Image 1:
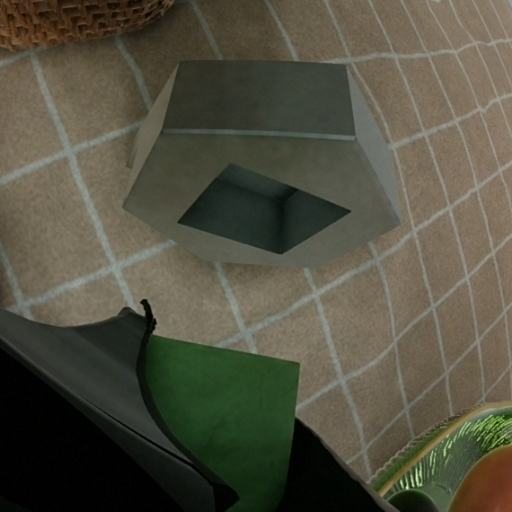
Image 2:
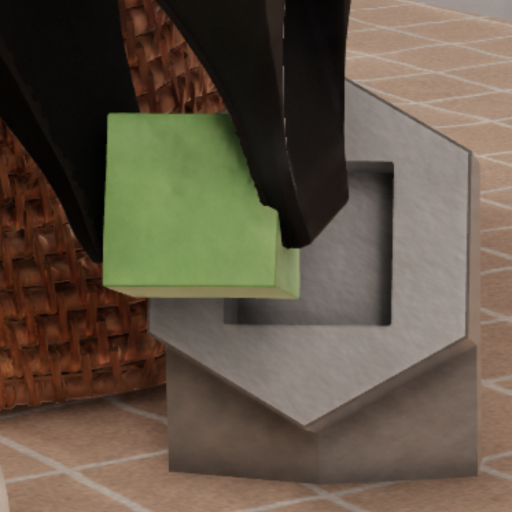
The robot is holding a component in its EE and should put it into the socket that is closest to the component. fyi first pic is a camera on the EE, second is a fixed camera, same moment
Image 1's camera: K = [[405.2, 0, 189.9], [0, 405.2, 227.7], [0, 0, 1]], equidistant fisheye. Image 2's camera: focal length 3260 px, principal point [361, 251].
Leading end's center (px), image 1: [194, 353]
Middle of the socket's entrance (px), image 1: [259, 217]
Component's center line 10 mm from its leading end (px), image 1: [187, 396]
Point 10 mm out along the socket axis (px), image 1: [256, 250]
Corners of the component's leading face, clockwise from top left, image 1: [106, 344], [137, 325], [302, 358], [230, 369]
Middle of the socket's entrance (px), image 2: [308, 242]
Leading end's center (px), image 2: [217, 216]
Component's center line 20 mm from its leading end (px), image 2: [202, 205]
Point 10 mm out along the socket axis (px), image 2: [302, 237]
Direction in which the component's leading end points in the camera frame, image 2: [0.11, 0.09, 0.99]
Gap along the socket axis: 4.00 cm
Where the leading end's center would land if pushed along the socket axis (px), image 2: [246, 236]
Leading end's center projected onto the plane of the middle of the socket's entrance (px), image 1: [216, 199]

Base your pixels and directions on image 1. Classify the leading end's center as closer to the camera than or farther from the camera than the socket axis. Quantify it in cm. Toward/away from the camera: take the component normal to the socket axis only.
0.66 cm closer

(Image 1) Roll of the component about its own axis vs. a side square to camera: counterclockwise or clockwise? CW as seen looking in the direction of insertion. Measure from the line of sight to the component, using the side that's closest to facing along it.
Clockwise

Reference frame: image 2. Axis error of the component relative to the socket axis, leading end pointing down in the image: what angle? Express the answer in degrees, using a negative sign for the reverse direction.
0
